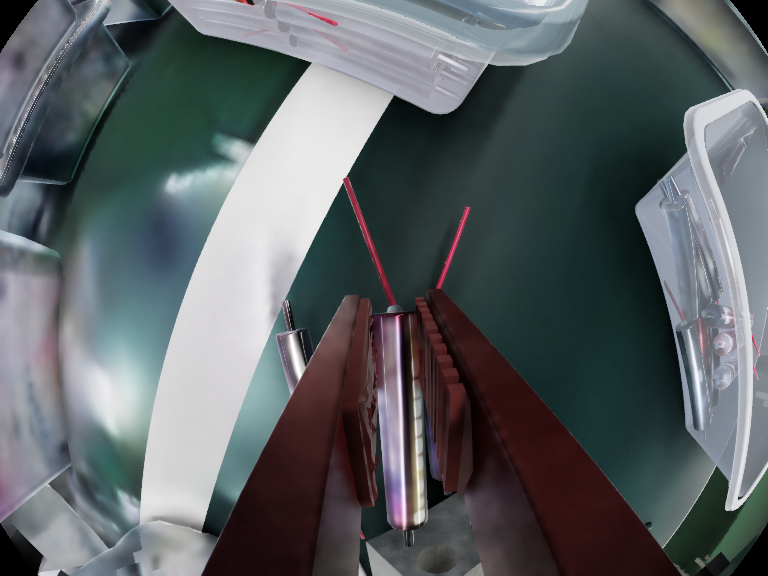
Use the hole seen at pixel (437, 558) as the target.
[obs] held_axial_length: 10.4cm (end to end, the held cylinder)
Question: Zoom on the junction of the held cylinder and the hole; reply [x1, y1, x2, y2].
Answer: [290, 386, 480, 576]
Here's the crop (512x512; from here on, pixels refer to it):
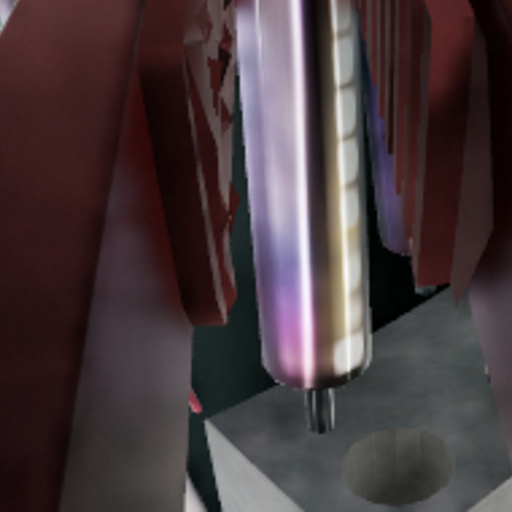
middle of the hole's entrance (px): (398, 465)
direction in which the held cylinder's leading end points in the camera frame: [0.07, 0.99, -0.08]
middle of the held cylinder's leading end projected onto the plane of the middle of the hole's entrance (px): (323, 456)
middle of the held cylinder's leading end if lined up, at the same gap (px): (397, 436)
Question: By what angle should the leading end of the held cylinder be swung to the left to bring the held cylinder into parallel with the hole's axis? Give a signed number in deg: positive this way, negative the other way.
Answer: -1
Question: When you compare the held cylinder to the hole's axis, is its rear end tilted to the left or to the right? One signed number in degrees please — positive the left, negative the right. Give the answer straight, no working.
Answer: -1
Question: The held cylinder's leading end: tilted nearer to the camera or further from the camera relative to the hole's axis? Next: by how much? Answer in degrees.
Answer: 4 degrees nearer
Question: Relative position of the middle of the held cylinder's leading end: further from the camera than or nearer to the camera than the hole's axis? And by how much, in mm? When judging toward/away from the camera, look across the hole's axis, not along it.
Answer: 2.4 mm further
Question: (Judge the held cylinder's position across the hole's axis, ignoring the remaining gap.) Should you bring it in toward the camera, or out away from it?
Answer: In toward the camera
